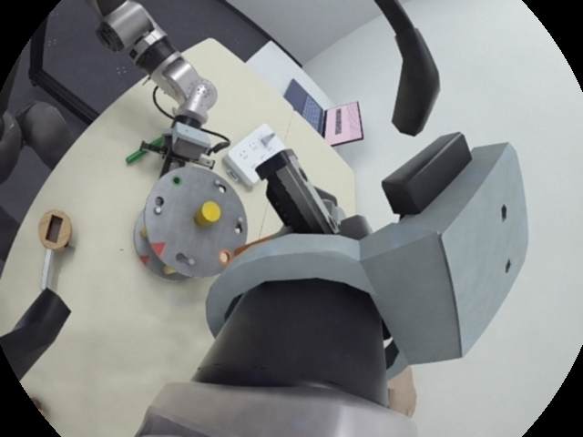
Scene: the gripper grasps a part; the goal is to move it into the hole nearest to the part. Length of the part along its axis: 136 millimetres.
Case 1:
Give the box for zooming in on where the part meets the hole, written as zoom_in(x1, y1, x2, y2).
zoom_in(180, 230, 280, 330)
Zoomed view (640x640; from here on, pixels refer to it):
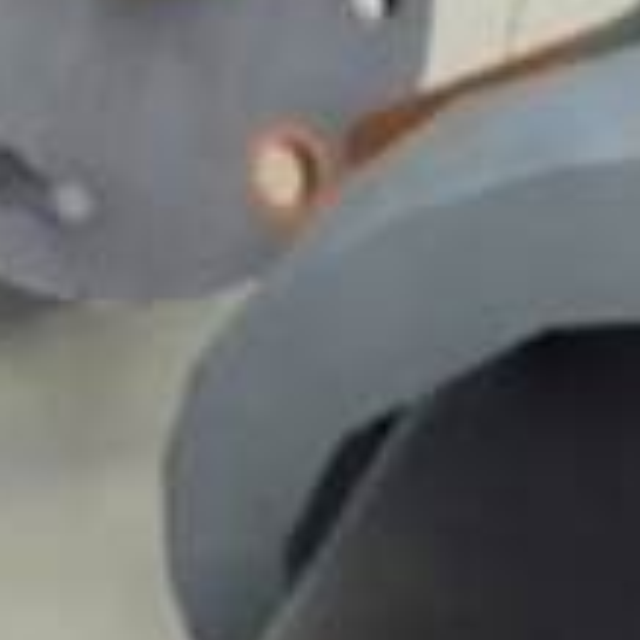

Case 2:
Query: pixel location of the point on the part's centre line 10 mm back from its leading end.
(394,140)

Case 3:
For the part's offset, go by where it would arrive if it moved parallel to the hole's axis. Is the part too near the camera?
No

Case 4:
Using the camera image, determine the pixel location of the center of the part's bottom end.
(363,151)

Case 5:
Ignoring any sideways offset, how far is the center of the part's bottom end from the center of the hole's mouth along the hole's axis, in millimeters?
20 mm

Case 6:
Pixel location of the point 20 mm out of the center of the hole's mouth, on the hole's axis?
(344,156)

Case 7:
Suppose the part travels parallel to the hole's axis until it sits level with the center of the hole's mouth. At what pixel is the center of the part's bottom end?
(307,167)

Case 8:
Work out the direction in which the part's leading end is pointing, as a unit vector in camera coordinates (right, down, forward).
[-0.71, 0.30, 0.64]

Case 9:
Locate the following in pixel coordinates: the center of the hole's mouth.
(288,172)
